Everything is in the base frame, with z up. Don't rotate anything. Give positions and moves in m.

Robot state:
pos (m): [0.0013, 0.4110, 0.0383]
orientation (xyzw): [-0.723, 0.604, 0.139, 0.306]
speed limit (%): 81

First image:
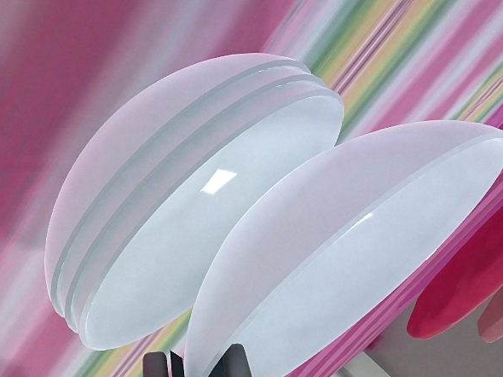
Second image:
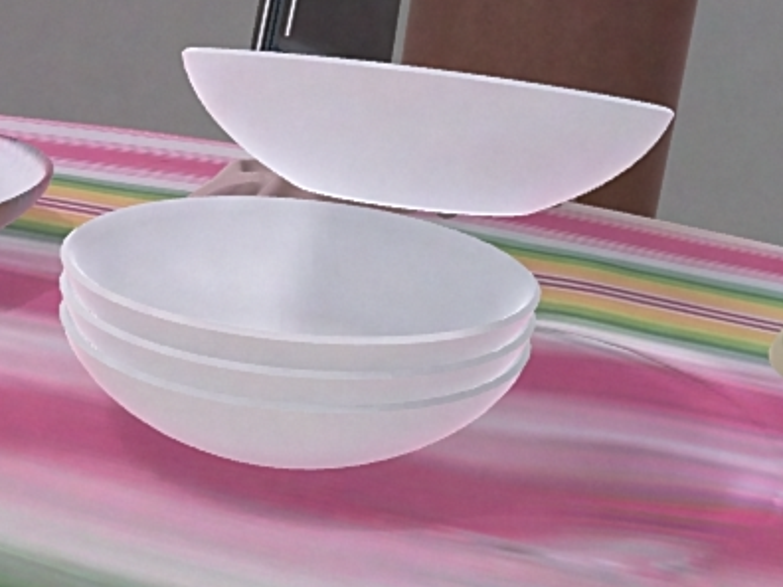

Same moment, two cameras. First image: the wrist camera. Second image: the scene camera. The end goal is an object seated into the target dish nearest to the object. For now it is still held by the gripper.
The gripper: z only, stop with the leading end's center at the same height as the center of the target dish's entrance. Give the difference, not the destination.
[0.0000, 0.0000, -0.0116]

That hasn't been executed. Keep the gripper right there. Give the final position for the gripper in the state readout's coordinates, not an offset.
[0.0013, 0.4110, 0.0383]
